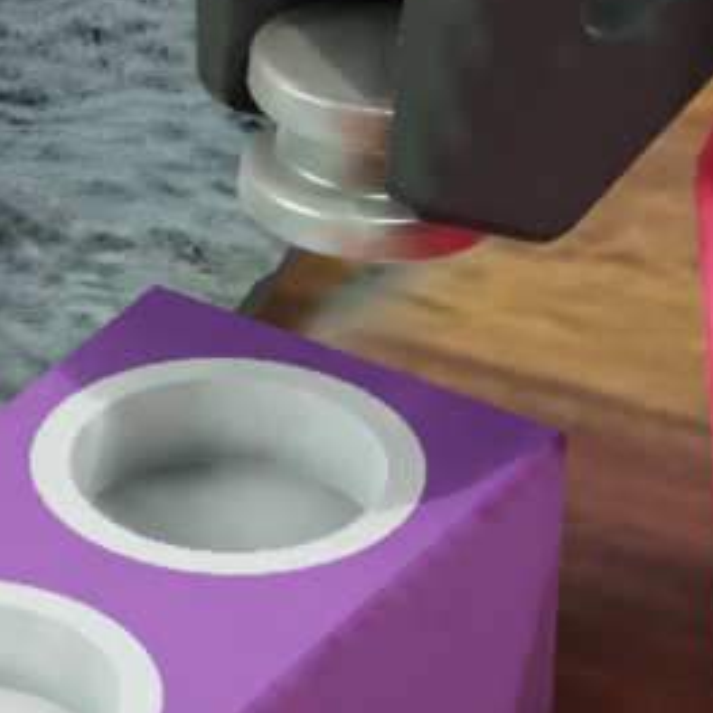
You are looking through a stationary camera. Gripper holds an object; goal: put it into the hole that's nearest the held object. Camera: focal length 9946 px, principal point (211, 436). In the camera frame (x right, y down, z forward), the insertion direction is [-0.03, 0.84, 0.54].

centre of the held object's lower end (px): (370, 205)
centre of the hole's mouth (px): (228, 464)
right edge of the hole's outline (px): (388, 470)
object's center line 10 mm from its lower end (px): (383, 63)
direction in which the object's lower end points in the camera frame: [-0.08, 0.89, 0.46]
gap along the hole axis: 22.3 mm
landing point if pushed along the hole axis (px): (357, 499)
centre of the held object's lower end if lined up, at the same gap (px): (238, 171)
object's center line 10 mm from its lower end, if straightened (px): (376, 70)
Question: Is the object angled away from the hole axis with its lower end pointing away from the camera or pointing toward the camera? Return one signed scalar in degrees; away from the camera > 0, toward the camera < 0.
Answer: -6
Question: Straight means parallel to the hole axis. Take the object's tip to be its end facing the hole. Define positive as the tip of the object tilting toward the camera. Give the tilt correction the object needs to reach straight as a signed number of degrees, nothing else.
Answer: -6
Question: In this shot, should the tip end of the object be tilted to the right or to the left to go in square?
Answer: It should be tilted to the right.
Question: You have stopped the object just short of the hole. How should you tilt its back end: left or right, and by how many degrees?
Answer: Left, 3°
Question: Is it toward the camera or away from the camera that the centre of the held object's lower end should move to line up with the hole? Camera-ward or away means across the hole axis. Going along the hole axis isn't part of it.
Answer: away
